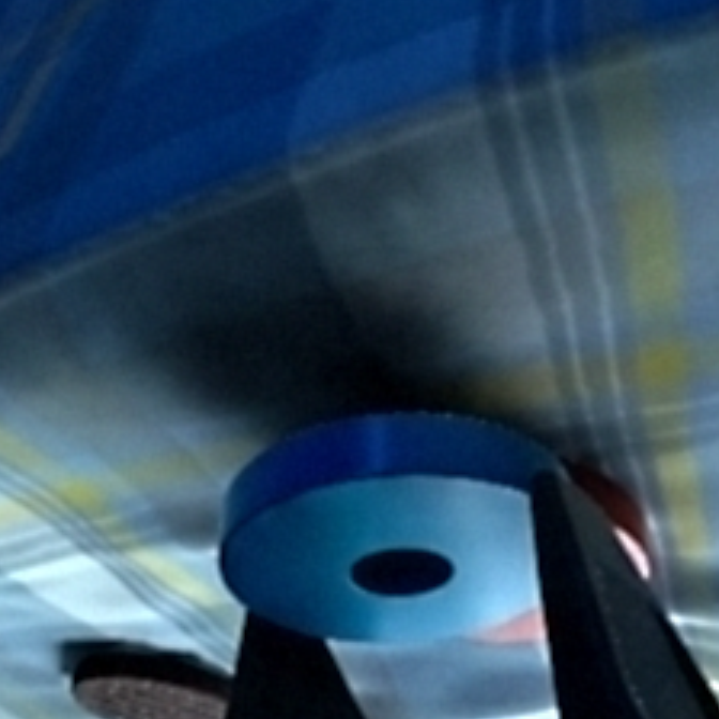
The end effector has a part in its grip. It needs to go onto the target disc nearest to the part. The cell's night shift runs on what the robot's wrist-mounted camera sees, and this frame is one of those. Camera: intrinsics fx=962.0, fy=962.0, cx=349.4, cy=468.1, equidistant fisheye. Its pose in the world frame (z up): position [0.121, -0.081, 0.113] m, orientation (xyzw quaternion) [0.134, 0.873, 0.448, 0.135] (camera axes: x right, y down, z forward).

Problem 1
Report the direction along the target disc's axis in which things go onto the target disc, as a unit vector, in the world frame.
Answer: [0.00, 0.00, -1.00]
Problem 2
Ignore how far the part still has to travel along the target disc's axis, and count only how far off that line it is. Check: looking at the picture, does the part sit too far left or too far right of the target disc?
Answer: Too far left
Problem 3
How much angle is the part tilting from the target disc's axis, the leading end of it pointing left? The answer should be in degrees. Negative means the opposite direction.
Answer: 8
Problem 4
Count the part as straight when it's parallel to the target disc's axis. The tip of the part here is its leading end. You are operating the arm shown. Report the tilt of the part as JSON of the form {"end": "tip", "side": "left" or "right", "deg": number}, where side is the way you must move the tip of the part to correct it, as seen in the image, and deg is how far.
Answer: {"end": "tip", "side": "right", "deg": 8}
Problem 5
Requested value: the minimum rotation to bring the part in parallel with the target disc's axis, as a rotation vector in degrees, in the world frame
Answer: [4, 7, 0]
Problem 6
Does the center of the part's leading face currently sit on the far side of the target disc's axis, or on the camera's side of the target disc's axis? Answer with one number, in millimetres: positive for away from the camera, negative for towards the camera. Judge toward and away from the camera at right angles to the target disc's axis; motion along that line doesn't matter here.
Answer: -22
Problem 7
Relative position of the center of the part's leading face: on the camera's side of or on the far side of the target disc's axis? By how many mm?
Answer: Camera's side, 22 mm
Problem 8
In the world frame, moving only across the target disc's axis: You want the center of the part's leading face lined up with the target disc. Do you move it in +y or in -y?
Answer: +y
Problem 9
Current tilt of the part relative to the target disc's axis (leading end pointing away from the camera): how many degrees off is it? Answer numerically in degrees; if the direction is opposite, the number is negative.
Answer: -1
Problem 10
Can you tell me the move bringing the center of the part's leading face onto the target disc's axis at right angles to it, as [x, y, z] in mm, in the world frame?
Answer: [-7.0, 25.5, 0.0]
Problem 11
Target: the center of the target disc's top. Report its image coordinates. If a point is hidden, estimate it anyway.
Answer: (498, 579)
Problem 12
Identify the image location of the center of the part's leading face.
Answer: (397, 516)
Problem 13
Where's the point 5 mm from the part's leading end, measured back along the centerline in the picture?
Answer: (399, 551)
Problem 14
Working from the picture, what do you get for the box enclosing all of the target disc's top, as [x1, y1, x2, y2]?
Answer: [348, 497, 651, 642]
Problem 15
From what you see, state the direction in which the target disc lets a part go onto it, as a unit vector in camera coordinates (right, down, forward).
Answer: [0.12, -0.82, 0.56]
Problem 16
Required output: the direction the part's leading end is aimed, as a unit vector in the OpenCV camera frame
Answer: [-0.02, -0.83, 0.55]
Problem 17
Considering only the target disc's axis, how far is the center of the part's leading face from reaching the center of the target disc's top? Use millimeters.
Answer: 4 mm
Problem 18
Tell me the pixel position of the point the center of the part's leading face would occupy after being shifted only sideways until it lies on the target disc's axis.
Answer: (497, 603)
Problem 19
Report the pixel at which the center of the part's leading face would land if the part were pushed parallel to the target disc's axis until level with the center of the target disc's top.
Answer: (400, 491)
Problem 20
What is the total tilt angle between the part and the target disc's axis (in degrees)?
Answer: 8 degrees
